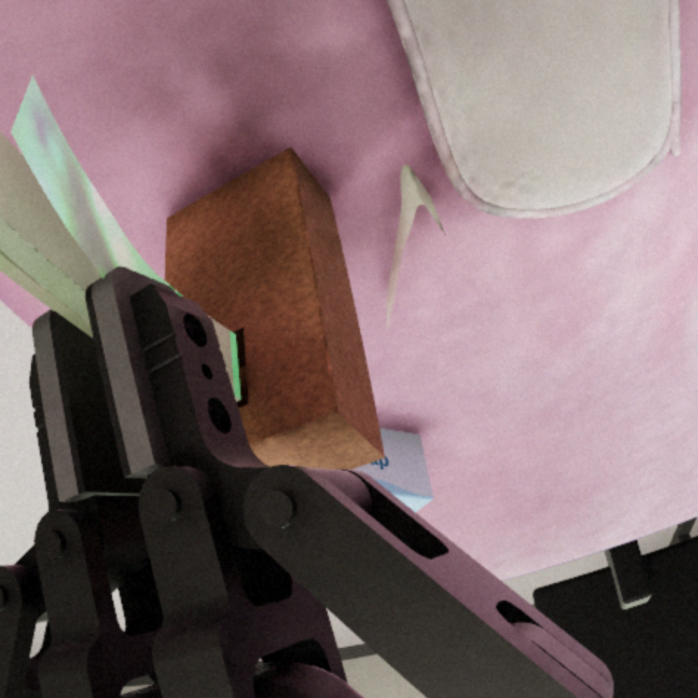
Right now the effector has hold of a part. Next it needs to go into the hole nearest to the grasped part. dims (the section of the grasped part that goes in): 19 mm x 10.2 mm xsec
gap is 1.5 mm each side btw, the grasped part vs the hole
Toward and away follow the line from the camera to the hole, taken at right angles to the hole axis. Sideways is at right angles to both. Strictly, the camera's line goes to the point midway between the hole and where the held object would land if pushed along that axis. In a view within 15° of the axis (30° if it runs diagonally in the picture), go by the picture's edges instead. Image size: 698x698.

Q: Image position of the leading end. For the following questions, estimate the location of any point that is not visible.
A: (221, 374)
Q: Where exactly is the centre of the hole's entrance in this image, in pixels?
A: (222, 374)
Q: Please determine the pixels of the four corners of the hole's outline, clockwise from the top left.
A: (199, 348), (243, 327), (248, 403), (200, 423)
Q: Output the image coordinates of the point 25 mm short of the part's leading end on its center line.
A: (150, 316)
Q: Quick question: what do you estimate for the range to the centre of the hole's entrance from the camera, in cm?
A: 15.8 cm
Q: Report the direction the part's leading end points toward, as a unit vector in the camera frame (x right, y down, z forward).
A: [0.60, 0.51, 0.62]
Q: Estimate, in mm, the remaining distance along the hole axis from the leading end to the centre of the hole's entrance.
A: 2.8 mm
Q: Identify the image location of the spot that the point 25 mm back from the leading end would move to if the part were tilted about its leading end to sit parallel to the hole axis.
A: (151, 317)
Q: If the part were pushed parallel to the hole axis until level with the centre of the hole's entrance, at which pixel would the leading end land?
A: (228, 379)
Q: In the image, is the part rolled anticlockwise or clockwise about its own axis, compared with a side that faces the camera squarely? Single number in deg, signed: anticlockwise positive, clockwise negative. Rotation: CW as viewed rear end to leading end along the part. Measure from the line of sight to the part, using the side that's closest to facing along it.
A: -36
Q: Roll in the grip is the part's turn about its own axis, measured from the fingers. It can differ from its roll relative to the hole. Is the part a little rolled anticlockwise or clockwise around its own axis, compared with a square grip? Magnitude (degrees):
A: 1 degree anticlockwise
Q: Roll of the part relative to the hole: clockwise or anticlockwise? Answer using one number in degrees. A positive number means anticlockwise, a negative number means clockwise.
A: 2
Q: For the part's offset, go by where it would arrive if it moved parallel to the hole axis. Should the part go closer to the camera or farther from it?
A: Farther
